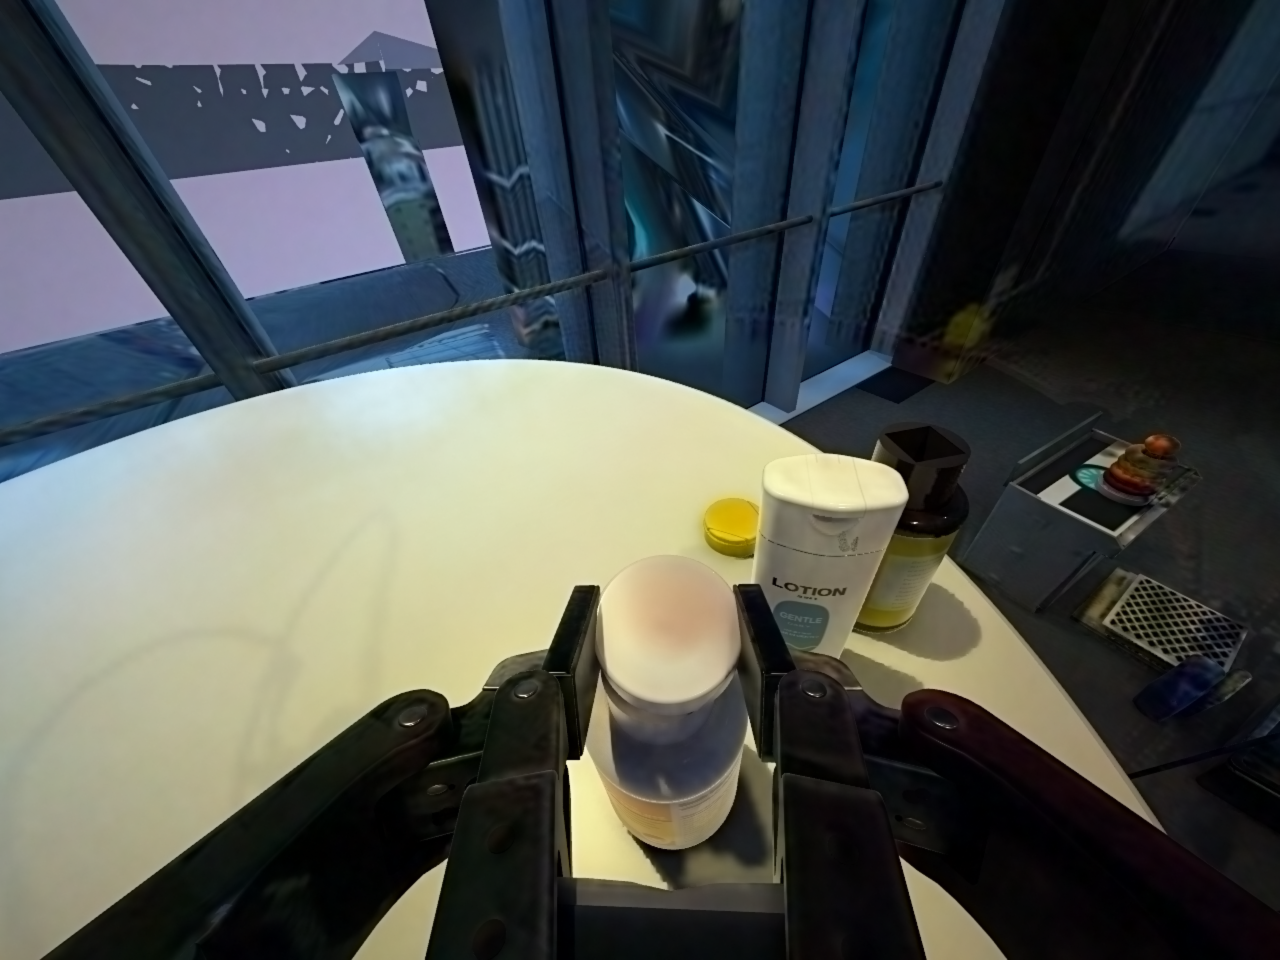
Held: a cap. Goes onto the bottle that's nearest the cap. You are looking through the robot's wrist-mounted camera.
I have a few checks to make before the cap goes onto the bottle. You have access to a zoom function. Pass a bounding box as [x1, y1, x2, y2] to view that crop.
[520, 540, 790, 810]
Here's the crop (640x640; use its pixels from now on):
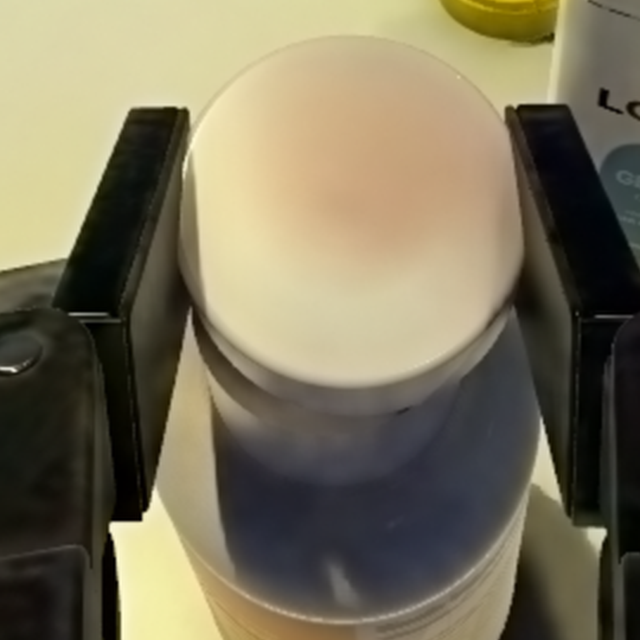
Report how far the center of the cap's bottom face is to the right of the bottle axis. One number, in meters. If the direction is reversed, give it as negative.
0.0037
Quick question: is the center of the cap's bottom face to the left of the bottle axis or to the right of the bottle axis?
right
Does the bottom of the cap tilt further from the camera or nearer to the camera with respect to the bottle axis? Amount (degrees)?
further, 11°
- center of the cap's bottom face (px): (350, 229)
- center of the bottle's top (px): (326, 288)
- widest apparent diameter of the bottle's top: 275 px
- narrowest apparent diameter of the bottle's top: 262 px
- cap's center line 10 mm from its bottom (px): (347, 197)
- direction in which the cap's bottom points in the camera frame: [0.08, 0.63, 0.77]
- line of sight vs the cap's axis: 20°
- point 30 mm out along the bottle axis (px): (309, 149)
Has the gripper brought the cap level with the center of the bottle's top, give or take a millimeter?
no
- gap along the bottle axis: 0.0130 m
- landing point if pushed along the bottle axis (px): (355, 284)
